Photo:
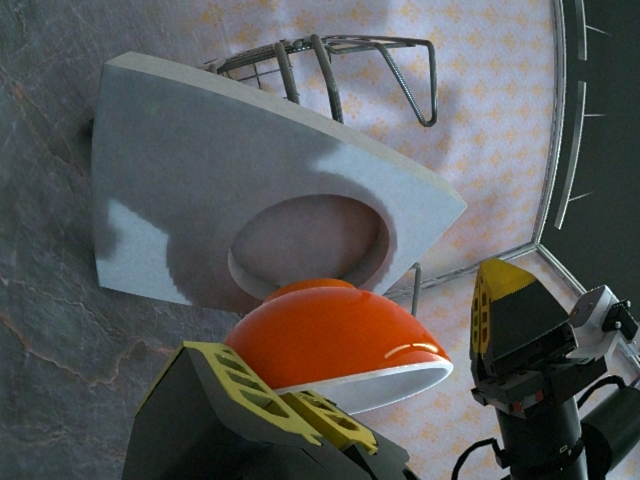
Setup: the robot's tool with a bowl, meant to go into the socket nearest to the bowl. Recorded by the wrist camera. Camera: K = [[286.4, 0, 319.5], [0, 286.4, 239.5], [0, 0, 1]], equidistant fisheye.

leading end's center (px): (310, 305)
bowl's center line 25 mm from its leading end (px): (318, 347)
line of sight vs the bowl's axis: 62 degrees
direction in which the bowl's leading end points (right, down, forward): [-0.17, -0.74, 0.65]
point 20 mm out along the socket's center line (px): (318, 293)
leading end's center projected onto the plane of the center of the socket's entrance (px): (306, 286)
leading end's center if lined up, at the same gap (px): (315, 281)
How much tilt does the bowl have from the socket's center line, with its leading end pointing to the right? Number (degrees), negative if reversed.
+1
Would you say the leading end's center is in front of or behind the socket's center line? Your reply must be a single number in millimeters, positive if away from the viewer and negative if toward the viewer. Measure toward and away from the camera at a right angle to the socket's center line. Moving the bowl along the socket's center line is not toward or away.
+21.1
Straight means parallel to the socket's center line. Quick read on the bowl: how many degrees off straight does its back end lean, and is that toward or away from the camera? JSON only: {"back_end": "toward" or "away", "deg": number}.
{"back_end": "away", "deg": 3}
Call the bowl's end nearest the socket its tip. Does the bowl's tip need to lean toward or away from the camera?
It needs to lean away from the camera.
